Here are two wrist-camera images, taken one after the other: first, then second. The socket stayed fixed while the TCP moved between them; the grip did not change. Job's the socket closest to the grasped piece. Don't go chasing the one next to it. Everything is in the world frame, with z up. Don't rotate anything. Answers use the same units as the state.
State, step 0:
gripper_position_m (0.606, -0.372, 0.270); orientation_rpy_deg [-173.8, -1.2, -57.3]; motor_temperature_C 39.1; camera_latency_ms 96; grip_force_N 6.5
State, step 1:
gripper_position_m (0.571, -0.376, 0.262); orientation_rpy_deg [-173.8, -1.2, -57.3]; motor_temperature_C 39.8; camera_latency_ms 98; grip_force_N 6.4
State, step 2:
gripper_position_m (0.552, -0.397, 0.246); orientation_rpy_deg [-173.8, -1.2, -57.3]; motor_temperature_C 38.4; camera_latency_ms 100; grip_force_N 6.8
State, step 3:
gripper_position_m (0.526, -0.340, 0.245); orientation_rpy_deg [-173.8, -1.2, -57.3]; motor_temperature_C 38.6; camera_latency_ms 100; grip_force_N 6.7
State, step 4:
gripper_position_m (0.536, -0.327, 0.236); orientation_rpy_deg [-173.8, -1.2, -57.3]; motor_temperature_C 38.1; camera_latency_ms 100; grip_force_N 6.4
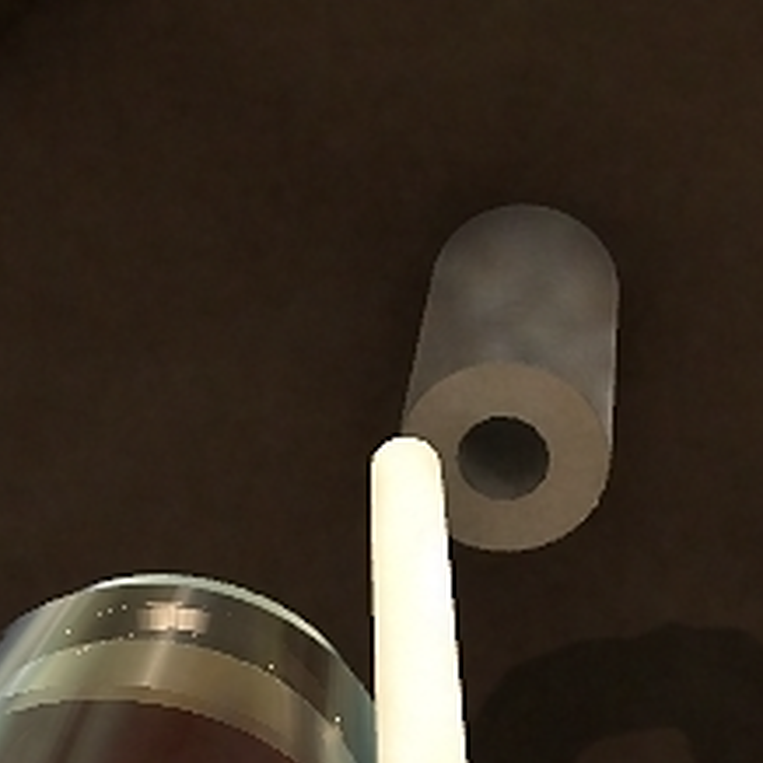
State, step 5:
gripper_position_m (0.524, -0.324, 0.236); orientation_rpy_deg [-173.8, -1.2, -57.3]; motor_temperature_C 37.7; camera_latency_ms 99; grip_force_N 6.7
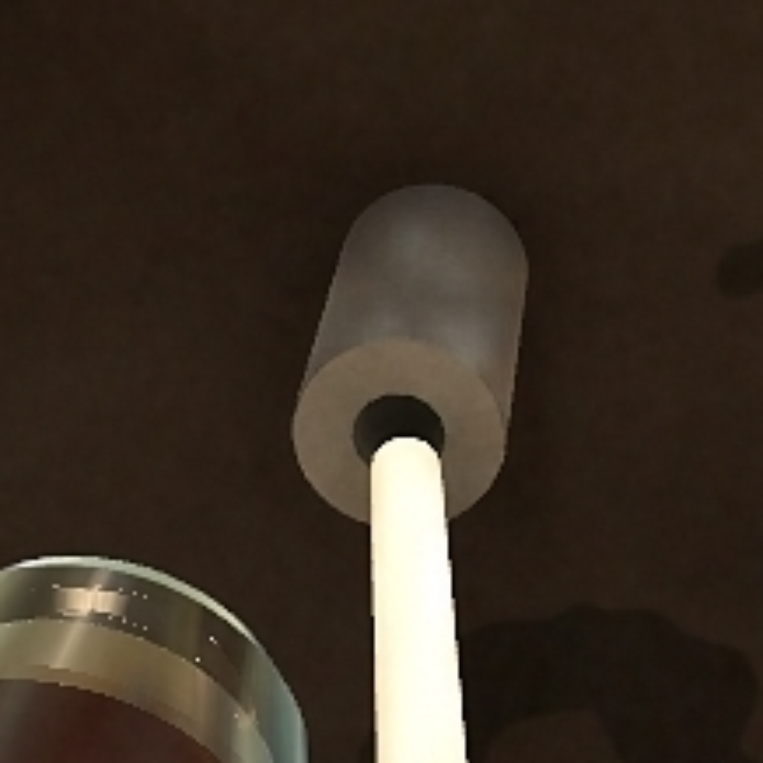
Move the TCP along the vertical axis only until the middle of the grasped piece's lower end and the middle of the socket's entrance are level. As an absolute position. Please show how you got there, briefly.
Now at (0.524, -0.324, 0.236)
Move by (0.000, 0.000, -0.008)
x: 0.524 + 0.000 = 0.524
y: -0.324 + 0.000 = -0.324
z: 0.236 - 0.008 = 0.228
Answer: (0.524, -0.324, 0.228)
